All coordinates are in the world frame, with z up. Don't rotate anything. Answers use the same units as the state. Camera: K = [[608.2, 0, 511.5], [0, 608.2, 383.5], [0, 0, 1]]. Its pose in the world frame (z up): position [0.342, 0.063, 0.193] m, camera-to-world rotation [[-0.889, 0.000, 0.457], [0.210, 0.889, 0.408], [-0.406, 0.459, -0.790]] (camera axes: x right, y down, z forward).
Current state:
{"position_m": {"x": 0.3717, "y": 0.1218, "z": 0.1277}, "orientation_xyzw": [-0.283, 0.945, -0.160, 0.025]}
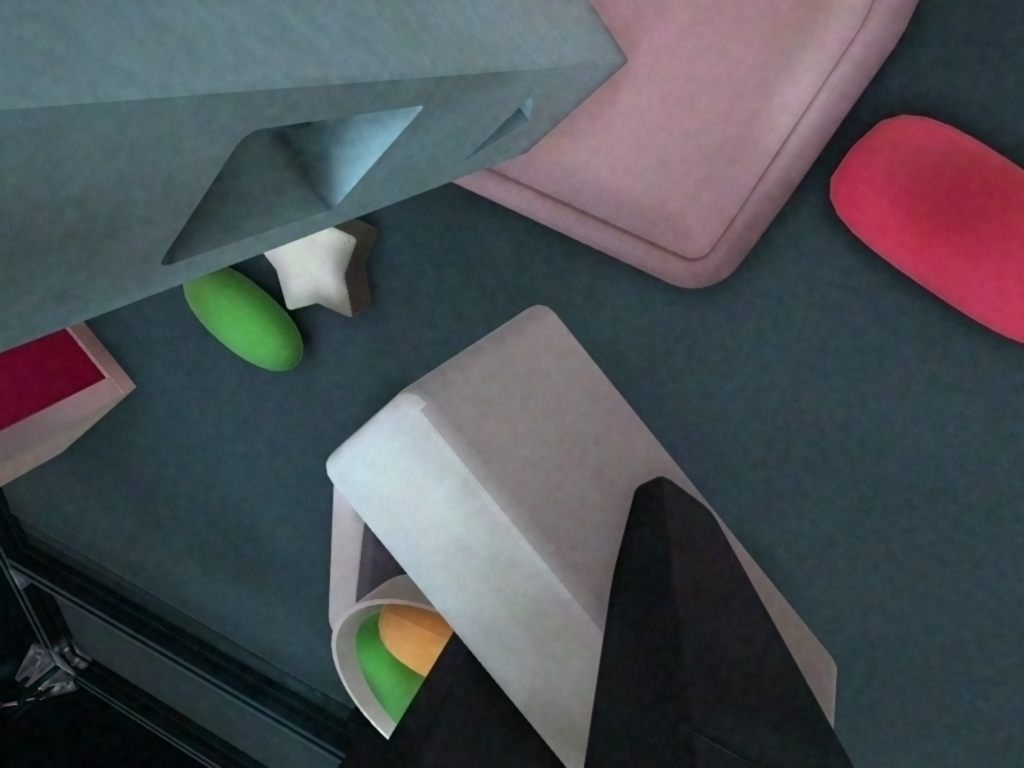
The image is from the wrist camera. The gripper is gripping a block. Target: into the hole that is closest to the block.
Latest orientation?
[-0.283, 0.945, -0.160, 0.025]
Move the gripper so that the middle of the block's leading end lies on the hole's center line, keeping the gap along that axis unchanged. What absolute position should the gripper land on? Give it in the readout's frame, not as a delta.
{"x": 0.3700, "y": 0.1209, "z": 0.1269}
